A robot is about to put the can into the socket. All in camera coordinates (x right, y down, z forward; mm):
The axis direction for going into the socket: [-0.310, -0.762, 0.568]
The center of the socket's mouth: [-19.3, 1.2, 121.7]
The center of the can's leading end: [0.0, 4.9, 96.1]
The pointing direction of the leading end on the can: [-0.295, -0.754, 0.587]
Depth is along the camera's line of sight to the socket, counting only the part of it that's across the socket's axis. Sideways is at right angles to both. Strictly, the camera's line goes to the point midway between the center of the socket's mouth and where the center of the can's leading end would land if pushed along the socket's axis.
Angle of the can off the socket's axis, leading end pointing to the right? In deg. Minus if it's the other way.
1
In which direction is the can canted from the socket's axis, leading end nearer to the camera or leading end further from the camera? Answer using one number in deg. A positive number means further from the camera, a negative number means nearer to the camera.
1
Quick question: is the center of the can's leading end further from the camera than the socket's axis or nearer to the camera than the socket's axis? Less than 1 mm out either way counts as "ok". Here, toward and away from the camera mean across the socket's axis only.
Nearer
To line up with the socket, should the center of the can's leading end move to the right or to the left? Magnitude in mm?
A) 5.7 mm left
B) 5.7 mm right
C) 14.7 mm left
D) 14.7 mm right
C
